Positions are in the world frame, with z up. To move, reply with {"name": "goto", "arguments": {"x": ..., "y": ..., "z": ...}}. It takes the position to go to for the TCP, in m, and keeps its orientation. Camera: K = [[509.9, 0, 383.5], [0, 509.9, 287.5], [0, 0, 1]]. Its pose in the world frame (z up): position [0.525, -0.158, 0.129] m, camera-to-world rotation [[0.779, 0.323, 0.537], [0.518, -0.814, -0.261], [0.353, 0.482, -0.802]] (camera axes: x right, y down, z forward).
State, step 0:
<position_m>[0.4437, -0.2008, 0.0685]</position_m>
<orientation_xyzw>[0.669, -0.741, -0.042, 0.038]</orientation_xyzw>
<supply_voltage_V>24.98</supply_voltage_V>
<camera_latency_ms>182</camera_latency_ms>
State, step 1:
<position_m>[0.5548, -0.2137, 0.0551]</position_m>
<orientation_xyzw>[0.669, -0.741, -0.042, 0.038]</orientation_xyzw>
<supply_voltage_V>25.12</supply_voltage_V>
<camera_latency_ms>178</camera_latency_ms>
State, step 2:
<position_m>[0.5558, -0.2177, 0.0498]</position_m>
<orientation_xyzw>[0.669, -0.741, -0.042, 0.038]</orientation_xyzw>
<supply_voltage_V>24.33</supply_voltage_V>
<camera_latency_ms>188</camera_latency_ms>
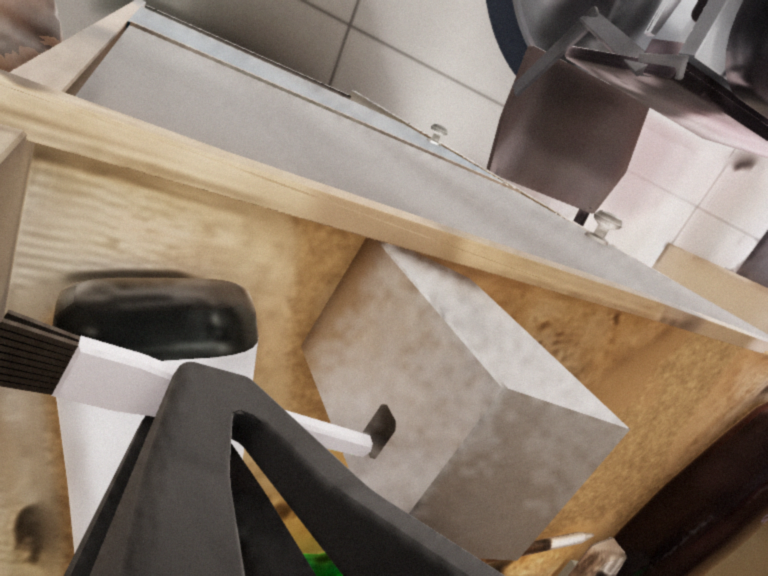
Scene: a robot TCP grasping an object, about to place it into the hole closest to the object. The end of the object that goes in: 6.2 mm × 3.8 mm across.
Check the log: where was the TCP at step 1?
[0.5548, -0.2137, 0.0551]
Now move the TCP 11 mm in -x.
{"name": "goto", "arguments": {"x": 0.5448, "y": -0.2177, "z": 0.0498}}
